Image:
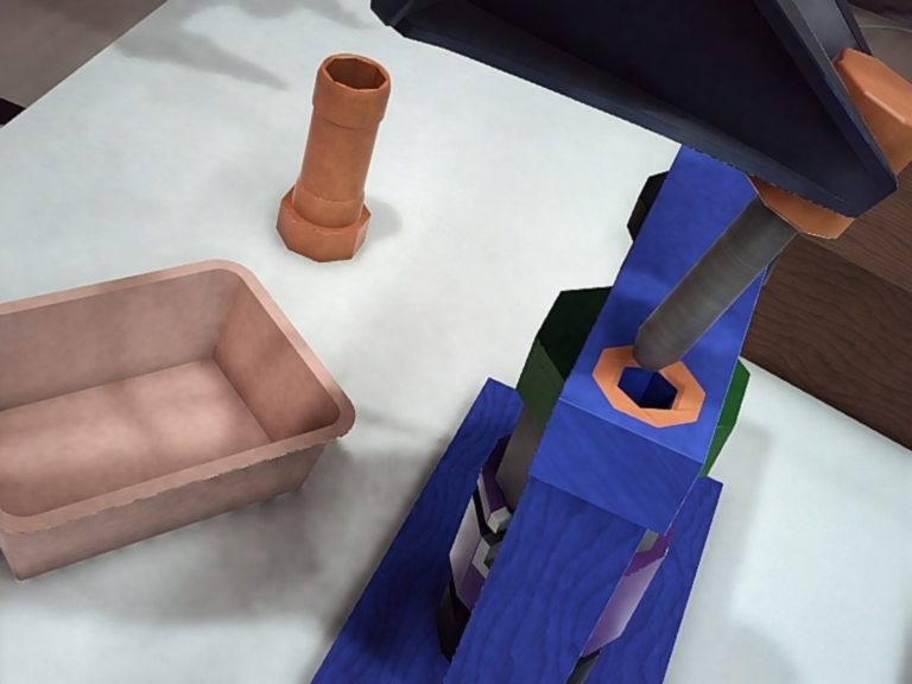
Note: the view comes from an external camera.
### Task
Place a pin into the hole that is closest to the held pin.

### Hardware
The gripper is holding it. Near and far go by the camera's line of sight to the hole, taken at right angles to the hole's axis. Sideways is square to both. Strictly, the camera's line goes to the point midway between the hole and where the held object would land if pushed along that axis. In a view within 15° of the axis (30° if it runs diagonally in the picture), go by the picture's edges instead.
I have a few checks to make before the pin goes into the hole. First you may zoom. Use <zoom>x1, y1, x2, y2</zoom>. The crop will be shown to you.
<zoom>510, 190, 740, 420</zoom>
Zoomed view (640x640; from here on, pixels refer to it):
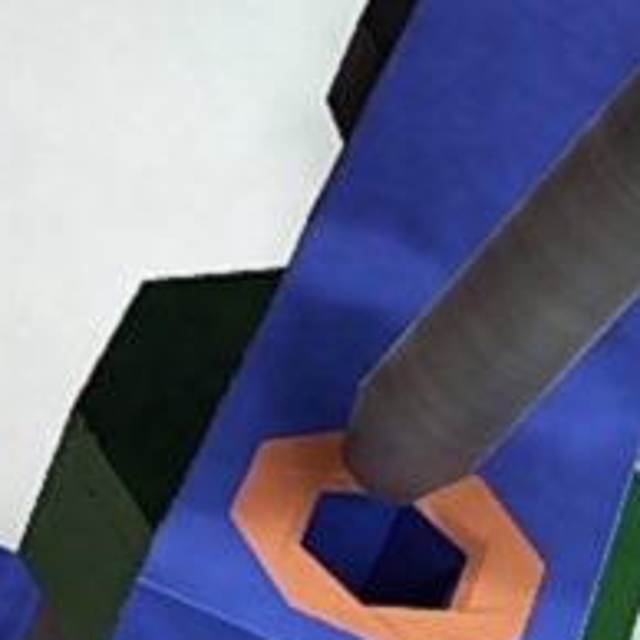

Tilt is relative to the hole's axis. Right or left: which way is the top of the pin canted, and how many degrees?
Right, 15 degrees

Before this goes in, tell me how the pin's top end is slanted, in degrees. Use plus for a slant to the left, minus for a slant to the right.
-15°

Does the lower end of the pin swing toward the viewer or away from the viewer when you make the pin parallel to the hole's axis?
away

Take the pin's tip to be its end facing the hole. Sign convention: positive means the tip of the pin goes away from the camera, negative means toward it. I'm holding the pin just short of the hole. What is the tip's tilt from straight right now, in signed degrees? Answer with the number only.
-7

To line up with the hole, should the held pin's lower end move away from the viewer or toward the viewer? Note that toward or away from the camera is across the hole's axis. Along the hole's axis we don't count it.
toward

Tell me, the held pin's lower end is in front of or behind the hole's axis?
behind
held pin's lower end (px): [375, 472]
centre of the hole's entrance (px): [388, 540]
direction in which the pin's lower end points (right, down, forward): [-0.50, 0.65, 0.57]
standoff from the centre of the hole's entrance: 3.8 mm
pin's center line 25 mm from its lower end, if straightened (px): [502, 202]
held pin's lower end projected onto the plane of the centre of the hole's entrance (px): [357, 511]
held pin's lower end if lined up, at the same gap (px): [406, 502]
